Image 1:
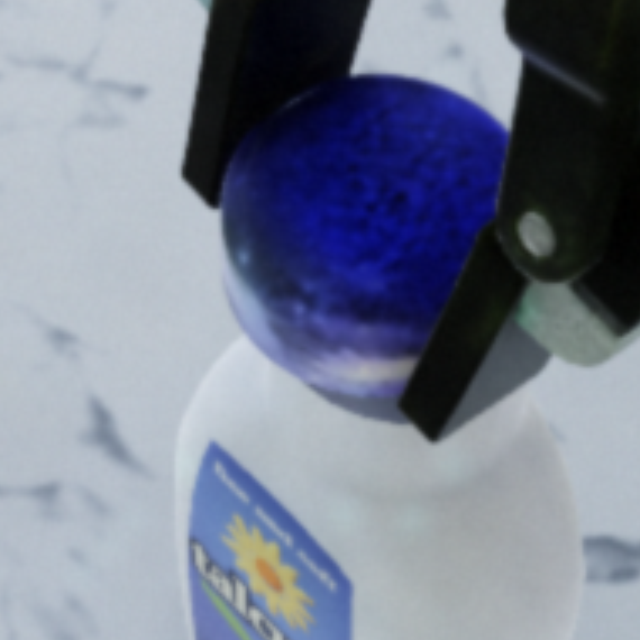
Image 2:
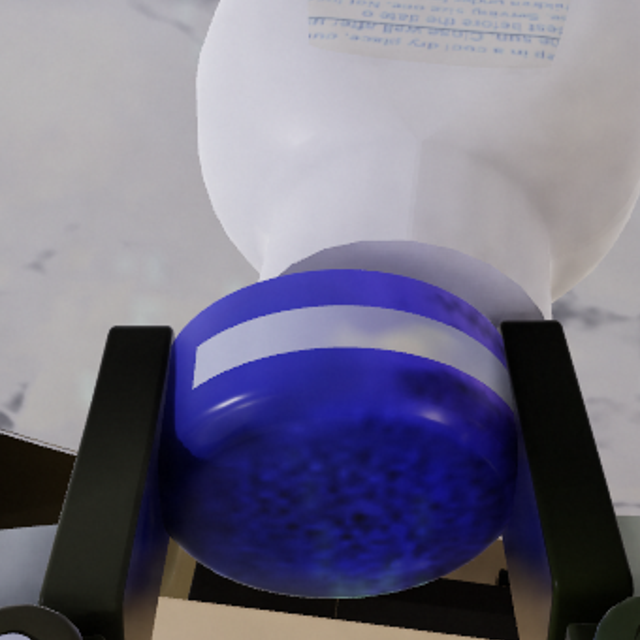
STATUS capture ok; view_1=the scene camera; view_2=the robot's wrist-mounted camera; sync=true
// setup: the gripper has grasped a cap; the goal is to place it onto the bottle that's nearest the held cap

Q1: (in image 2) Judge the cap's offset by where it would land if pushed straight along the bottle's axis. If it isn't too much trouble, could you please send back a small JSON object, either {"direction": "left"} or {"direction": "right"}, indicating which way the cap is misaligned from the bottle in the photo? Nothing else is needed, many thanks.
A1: {"direction": "left"}
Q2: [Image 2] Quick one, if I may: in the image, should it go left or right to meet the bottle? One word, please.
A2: right
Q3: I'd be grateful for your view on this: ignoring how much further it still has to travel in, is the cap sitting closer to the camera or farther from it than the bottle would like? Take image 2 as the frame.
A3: farther
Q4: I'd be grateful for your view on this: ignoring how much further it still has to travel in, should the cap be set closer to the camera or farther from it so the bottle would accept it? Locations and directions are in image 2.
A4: closer
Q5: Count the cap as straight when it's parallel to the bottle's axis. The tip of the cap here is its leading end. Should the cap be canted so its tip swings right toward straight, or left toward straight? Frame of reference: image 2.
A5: Right
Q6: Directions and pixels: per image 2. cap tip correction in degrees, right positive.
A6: 7
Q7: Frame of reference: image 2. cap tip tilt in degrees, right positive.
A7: -7
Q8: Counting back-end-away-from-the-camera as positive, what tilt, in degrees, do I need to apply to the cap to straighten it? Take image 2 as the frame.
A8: -5 degrees
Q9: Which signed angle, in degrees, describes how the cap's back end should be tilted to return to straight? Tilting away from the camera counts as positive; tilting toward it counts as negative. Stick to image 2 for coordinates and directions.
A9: -5°
